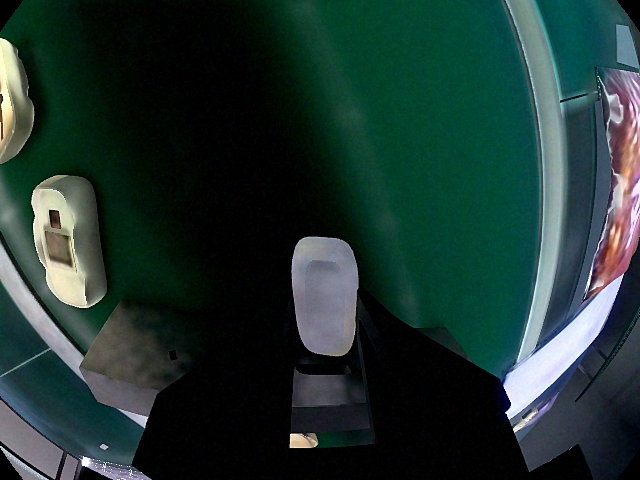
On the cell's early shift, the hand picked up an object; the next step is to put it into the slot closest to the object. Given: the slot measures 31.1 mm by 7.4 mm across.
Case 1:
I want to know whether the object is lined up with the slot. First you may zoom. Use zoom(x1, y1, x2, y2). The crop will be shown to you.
zoom(260, 200, 450, 390)
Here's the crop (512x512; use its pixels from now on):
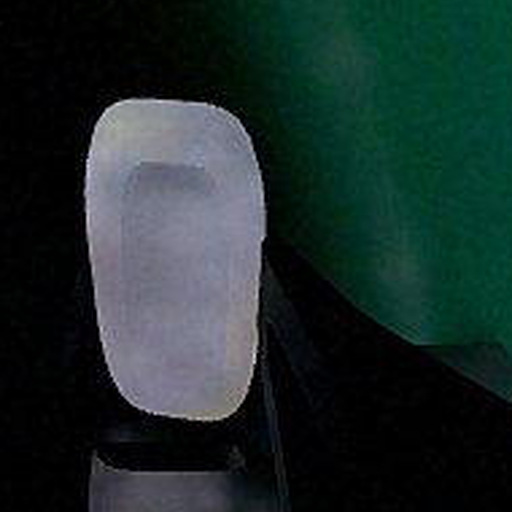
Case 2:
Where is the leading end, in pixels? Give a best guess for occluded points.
x=178, y=411
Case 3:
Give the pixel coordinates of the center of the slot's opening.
x=172, y=457
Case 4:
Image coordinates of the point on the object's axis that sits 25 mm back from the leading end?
x=176, y=328
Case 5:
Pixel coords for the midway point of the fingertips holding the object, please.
x=173, y=266
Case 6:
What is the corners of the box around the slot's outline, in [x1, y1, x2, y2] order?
[94, 441, 244, 471]
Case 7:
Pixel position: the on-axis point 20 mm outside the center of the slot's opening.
x=198, y=390
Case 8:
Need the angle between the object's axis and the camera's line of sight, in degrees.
36
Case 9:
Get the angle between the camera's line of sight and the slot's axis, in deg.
42
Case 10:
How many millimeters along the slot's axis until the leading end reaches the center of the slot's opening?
7.6 mm
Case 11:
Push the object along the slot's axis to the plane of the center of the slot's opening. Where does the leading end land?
x=169, y=435
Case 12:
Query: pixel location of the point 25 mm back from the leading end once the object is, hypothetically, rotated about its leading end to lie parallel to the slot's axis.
x=211, y=318
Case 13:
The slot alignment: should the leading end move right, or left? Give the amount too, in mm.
2.2 mm right
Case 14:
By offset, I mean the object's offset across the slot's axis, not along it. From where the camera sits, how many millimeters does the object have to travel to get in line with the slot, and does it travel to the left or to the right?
2.2 mm, to the right
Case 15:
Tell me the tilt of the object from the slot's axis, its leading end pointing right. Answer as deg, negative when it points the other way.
12
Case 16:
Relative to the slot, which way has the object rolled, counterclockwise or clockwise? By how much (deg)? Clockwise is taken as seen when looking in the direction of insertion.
22° clockwise
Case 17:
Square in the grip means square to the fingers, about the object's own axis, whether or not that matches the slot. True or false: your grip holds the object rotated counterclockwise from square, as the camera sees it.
False
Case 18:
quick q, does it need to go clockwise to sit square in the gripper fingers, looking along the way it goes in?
no
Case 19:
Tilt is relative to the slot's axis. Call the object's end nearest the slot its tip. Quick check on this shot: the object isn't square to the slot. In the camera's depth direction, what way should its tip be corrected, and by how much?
Toward the camera, 12°
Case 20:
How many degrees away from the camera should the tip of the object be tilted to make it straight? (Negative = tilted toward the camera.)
-12°
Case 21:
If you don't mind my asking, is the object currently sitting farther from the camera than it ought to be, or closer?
farther
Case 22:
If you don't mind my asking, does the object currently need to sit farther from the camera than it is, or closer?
closer
